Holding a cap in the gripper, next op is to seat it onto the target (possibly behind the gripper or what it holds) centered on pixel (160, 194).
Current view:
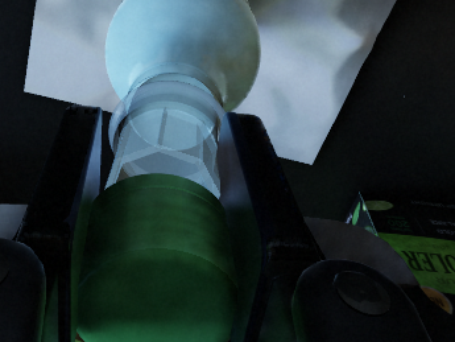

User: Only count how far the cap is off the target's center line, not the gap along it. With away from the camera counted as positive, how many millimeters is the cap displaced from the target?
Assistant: 5.7 mm

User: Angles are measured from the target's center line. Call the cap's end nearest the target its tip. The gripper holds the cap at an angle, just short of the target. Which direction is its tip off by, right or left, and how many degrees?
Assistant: Left, 6 degrees

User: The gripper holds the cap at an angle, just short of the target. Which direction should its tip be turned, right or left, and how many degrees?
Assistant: Right, 6 degrees
